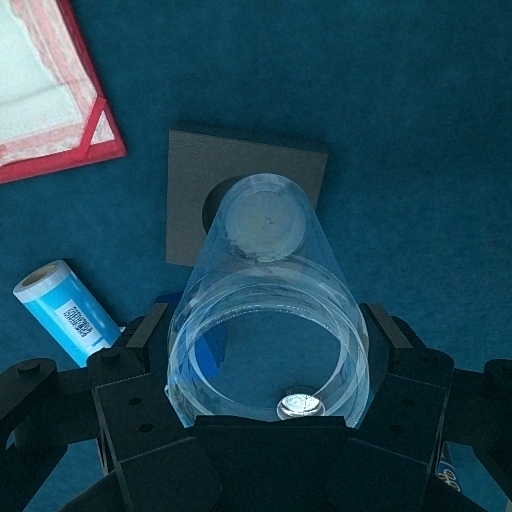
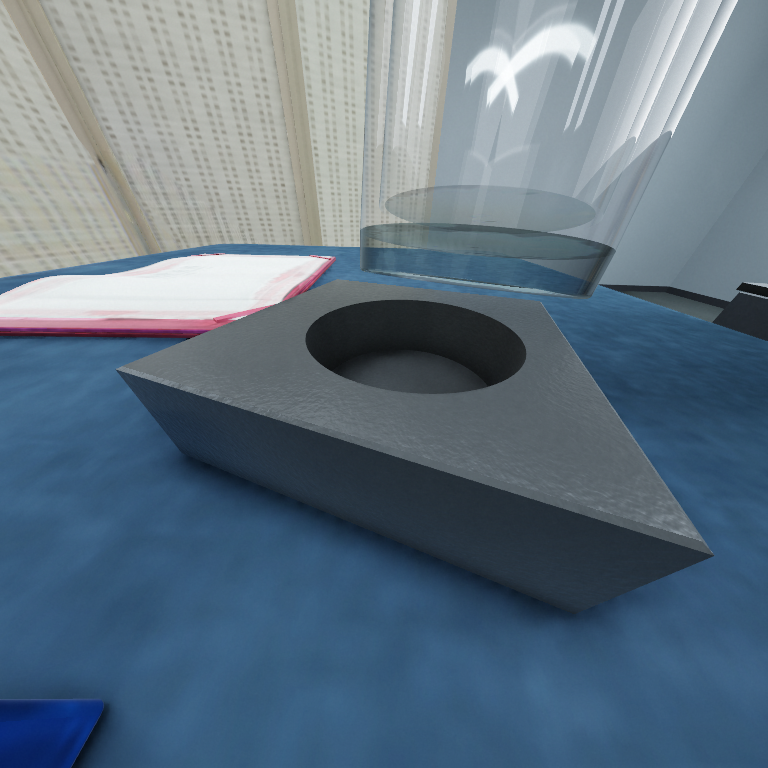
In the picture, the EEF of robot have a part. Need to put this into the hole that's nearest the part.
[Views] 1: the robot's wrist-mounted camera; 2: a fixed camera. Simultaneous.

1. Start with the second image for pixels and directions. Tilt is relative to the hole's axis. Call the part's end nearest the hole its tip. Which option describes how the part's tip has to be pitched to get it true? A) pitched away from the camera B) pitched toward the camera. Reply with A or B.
A
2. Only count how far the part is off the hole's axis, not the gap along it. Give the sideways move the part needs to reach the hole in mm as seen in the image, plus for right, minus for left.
-13.8 mm
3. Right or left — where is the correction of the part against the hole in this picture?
Left
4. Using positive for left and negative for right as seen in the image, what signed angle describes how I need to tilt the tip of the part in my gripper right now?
-3°
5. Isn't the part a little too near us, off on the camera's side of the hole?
No
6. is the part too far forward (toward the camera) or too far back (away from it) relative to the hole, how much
too far back, 8.6 mm
